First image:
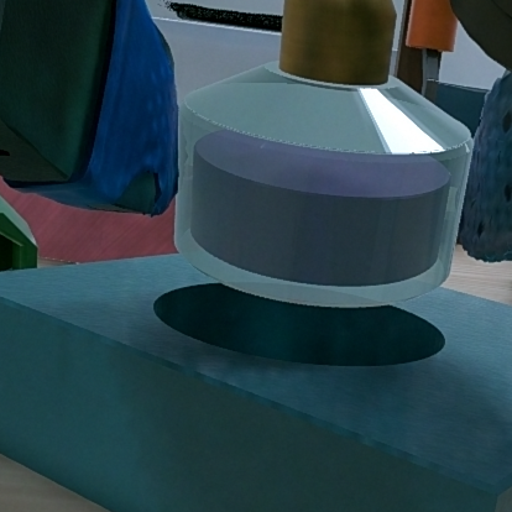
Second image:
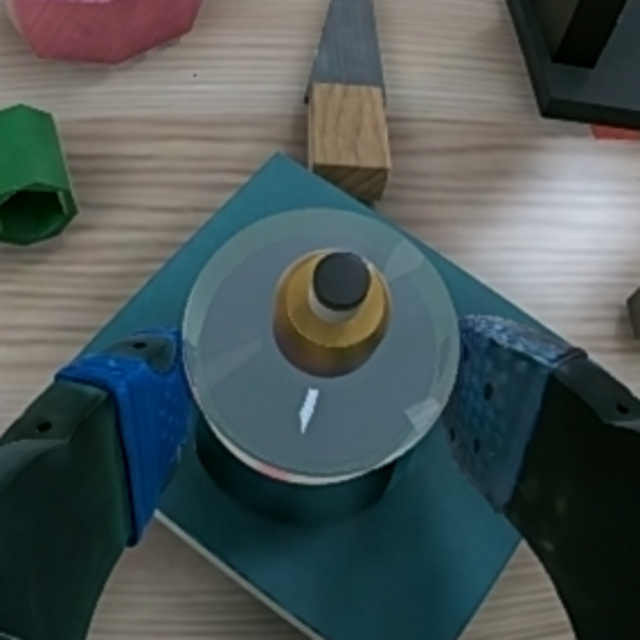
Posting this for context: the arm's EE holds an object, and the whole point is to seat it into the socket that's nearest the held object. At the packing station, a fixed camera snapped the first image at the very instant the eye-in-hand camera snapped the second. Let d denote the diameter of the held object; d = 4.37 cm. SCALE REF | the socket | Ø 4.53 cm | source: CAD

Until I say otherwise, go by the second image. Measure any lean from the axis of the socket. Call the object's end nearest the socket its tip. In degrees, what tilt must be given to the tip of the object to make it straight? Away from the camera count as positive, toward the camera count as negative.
-10°
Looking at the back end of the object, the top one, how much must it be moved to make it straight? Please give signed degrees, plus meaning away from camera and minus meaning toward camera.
+10°
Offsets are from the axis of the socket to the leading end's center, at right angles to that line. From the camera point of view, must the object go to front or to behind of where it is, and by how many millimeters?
To front, 5 mm
